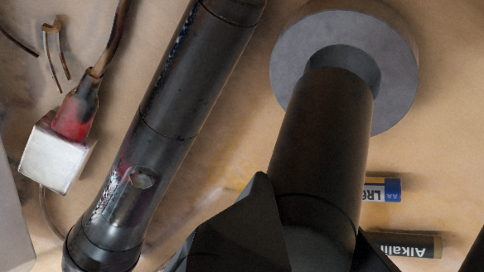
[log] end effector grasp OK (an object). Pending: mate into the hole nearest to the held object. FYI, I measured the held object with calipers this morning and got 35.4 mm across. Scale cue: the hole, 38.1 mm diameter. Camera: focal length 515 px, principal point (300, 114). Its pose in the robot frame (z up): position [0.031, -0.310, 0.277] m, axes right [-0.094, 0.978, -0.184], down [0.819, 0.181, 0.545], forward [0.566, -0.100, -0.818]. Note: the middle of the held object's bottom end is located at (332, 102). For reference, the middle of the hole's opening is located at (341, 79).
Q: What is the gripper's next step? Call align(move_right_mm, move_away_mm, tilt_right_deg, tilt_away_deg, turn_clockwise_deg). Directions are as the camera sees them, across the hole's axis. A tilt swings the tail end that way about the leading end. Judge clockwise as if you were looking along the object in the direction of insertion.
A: align(1.9, 6.1, -1, -1, 0)
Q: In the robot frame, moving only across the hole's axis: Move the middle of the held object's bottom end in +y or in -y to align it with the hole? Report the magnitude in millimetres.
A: 1.4 mm +y
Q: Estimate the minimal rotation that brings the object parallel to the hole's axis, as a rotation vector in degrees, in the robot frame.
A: [1, -1, 0]
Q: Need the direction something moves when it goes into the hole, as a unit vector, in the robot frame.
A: [0.00, 0.00, -1.00]
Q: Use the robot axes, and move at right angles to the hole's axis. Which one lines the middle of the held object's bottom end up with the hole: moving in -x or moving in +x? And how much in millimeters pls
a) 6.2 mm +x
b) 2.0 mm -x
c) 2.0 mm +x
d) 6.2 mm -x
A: a
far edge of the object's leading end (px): (324, 133)
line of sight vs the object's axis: 34 deg
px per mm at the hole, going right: 2.1
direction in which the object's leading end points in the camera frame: [0.17, -0.56, 0.81]
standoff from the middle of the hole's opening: 30.7 mm
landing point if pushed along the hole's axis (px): (340, 68)
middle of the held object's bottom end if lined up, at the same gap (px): (333, 114)
